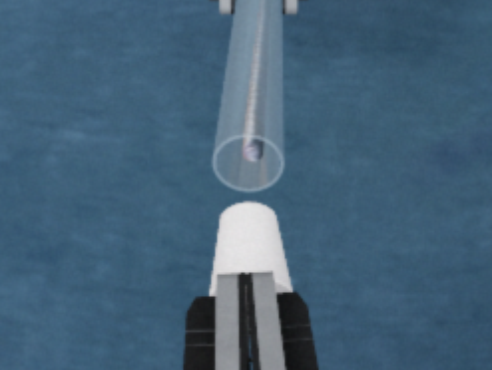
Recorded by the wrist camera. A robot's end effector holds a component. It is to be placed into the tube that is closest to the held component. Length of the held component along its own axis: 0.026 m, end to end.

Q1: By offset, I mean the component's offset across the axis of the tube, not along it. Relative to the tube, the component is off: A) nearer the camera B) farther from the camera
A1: B
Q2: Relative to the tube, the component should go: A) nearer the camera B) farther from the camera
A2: A
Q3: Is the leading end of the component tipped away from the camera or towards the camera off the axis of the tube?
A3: towards
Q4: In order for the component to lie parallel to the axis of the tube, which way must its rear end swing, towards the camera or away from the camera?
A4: towards
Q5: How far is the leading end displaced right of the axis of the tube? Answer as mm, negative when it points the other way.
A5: 0.8
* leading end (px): (248, 217)
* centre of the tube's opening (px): (248, 164)
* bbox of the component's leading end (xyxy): [220, 200, 276, 232]
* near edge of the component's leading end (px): (249, 200)
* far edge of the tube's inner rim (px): (246, 189)
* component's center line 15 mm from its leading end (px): (249, 263)
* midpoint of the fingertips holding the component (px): (248, 317)
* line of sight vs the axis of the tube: 36°
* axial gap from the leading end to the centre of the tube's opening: 19.2 mm
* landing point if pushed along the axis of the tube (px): (250, 175)
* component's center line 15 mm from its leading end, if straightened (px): (246, 254)
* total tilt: 15°
